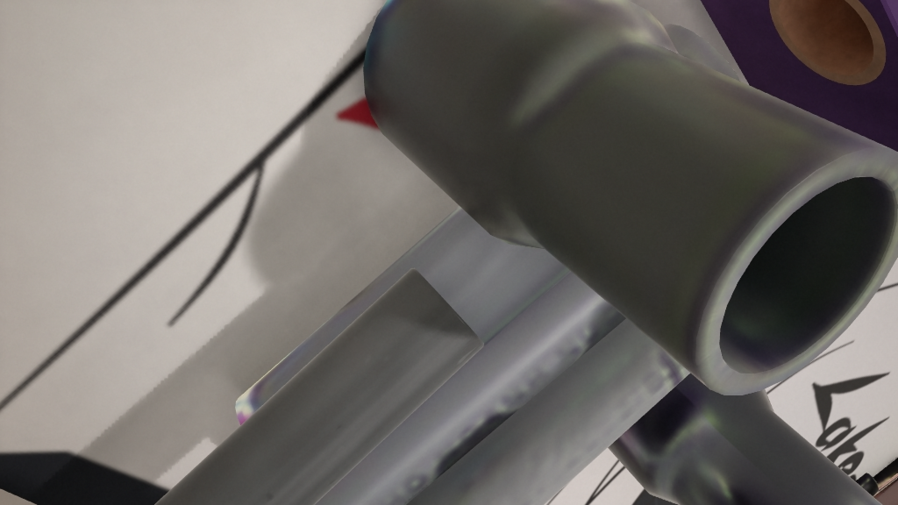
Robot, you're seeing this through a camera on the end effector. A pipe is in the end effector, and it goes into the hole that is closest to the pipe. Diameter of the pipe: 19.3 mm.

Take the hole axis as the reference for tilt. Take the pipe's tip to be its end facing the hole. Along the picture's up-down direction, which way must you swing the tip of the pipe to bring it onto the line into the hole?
Downward
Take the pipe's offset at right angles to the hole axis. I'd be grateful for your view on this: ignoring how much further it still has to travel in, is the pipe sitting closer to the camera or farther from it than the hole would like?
farther
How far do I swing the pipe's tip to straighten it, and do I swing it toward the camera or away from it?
2°, toward the camera
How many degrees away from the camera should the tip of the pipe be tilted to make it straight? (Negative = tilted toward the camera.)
-2°
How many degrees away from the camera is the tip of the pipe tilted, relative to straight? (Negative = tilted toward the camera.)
2°
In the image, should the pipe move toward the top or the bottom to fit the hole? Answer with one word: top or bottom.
bottom
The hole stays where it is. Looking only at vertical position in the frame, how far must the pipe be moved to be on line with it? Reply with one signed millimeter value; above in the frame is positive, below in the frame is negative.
-7.0 mm
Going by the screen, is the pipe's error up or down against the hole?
The error is up on the screen.
